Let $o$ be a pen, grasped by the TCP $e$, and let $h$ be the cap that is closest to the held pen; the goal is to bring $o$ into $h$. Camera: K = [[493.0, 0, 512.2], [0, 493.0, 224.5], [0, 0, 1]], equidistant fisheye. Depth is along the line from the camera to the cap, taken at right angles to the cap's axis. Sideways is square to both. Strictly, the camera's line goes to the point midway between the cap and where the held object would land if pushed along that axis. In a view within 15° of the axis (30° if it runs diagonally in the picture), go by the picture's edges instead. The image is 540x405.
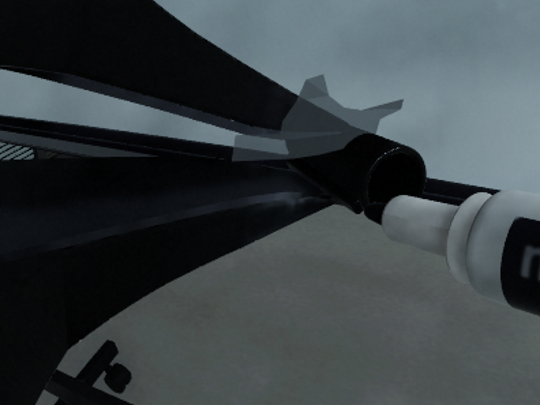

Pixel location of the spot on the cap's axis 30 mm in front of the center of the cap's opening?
[523, 254]

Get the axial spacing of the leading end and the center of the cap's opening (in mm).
2.7 mm

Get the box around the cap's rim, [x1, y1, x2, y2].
[368, 153, 422, 215]

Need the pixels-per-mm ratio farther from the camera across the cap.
4.2

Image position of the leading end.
[366, 209]

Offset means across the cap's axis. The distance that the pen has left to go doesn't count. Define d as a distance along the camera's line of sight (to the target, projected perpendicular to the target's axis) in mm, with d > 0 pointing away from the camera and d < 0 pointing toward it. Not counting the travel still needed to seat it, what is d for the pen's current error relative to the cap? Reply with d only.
-5.5

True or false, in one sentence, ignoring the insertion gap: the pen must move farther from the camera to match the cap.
True, it must move farther from the camera.

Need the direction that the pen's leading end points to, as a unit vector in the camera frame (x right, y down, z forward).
[-0.84, -0.19, 0.51]

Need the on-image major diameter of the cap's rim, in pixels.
66 px

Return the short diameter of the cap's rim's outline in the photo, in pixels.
49 px

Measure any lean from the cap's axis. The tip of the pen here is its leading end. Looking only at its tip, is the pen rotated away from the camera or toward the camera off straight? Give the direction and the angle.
Toward the camera, 2°

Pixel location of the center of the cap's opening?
[396, 185]

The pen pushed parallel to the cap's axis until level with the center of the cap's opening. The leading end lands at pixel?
[357, 204]

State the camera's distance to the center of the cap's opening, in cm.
8.8 cm

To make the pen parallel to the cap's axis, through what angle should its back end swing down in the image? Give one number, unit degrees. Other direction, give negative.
12

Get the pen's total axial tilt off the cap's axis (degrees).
12°
